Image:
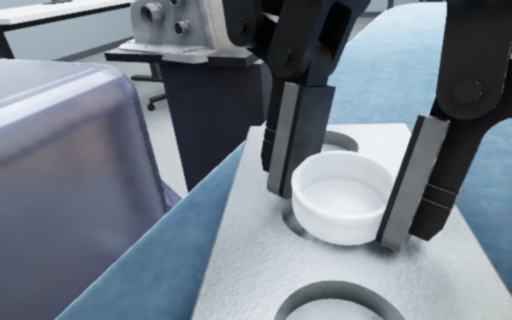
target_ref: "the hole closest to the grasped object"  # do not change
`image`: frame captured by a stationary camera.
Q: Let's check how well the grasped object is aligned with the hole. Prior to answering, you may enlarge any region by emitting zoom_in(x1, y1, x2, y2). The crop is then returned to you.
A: zoom_in(200, 60, 460, 320)
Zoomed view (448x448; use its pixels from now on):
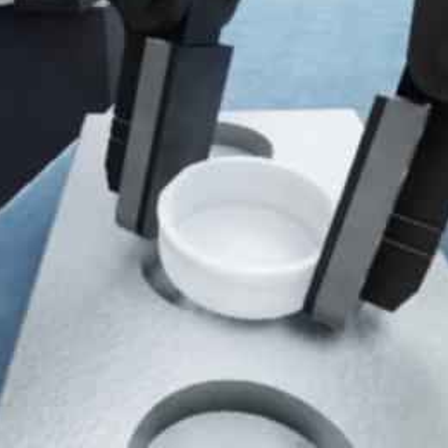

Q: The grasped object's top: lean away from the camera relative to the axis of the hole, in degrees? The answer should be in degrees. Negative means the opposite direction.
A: -5

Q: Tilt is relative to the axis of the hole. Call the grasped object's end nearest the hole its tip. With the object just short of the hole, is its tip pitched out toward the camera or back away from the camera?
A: Back away from the camera

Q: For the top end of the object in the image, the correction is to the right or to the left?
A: left

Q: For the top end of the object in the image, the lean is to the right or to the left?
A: right

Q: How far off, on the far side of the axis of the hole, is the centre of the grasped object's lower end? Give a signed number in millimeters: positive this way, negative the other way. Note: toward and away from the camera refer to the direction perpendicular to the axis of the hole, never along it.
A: -4

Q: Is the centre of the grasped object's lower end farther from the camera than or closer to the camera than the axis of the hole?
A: closer

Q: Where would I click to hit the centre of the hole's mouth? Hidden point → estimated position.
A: [221, 258]

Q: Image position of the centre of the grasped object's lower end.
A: [242, 259]

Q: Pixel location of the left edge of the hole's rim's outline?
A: [140, 250]

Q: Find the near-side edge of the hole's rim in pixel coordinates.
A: [216, 317]

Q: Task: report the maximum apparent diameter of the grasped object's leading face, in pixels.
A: 167 px

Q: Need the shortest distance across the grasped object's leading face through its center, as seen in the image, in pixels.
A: 114 px

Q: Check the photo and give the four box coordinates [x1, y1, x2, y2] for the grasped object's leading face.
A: [162, 208, 327, 324]

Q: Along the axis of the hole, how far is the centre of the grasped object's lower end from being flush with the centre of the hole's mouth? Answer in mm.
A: 3 mm

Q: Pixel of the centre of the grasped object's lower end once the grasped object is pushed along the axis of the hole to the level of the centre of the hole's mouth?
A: [241, 272]
